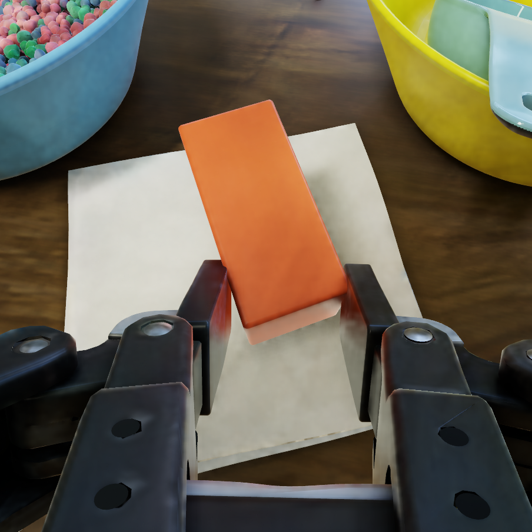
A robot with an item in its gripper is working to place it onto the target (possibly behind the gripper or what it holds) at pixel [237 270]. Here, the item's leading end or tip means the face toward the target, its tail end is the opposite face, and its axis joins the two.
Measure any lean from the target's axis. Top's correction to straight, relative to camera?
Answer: 10° away from the camera.
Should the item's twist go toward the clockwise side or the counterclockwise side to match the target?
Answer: clockwise
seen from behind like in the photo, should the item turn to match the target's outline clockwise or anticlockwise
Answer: clockwise
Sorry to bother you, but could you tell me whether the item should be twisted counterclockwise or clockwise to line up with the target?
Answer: Clockwise
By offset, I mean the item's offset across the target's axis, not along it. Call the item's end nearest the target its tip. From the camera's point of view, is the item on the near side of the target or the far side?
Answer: The near side.
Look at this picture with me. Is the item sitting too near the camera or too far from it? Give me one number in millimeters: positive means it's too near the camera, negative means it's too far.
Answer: +2 mm
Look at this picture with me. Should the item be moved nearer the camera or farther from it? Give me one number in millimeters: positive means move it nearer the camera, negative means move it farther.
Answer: -2 mm
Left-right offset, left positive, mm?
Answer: -10 mm
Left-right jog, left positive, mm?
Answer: 10 mm
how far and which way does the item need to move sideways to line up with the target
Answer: 10 mm left
